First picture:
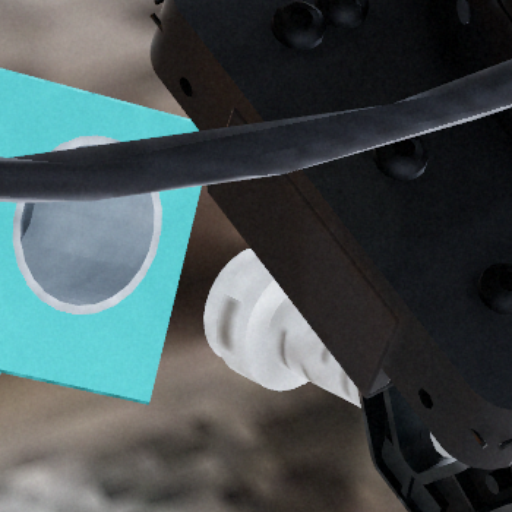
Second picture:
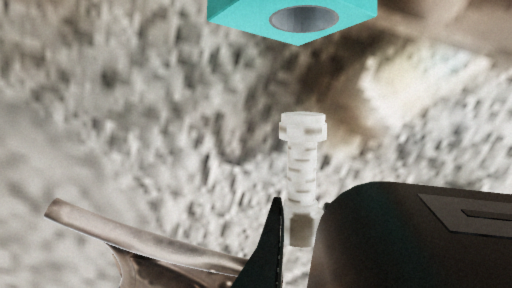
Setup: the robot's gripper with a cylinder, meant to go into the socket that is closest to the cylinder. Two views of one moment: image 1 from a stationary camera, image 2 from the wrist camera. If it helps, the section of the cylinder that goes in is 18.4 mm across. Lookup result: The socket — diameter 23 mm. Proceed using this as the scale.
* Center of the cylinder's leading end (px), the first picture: x=248, y=302
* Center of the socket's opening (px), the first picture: x=88, y=225
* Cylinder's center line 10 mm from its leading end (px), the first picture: x=296, y=326
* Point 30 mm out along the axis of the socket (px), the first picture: x=211, y=252
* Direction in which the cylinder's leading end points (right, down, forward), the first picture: [-0.61, -0.34, 0.72]
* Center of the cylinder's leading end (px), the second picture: x=303, y=112
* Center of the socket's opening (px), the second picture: x=303, y=20
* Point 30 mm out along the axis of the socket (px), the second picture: x=301, y=101
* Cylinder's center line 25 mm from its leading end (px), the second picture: x=301, y=174
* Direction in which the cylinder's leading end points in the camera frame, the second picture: [0.00, -0.98, -0.19]
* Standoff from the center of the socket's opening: 33.3 mm
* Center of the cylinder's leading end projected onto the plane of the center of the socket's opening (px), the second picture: x=304, y=28
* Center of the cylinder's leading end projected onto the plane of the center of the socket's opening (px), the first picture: x=111, y=269

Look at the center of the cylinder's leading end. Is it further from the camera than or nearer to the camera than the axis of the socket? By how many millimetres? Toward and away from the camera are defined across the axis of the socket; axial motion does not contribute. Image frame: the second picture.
7.9 mm further

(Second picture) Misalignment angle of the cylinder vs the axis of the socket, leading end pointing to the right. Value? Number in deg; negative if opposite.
0.5

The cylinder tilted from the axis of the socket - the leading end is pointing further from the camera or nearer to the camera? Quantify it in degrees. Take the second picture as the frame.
12.8 deg nearer
